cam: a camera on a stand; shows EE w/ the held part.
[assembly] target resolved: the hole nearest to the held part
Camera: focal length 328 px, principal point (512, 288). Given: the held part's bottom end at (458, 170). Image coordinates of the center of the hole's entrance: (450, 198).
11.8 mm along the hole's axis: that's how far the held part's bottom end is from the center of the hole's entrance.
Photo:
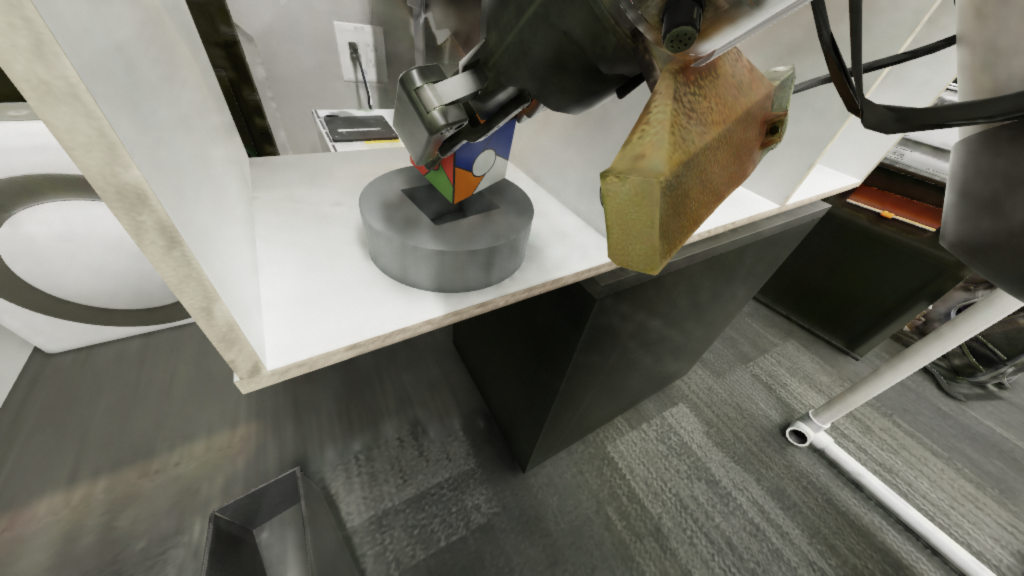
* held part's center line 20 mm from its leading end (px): (459, 150)
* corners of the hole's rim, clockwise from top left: (399, 189), (462, 177), (501, 207), (436, 225)
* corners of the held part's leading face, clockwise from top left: (409, 162), (463, 139), (505, 177), (453, 205)
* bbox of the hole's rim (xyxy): [399, 177, 501, 225]
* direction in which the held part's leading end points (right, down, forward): [-0.17, 0.49, 0.86]
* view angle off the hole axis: 61.6 deg
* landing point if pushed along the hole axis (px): (458, 183)
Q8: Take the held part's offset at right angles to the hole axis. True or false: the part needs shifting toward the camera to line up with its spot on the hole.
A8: True
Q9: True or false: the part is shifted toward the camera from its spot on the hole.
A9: False
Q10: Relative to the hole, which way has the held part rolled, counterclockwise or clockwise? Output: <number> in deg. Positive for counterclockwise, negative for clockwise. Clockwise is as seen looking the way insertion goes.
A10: 7.5
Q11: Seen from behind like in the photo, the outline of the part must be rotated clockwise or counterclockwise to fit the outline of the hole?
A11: clockwise
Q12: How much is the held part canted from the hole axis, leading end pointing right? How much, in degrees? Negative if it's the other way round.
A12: -0.6
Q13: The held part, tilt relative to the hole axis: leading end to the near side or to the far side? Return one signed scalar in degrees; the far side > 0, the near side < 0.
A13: 17.5
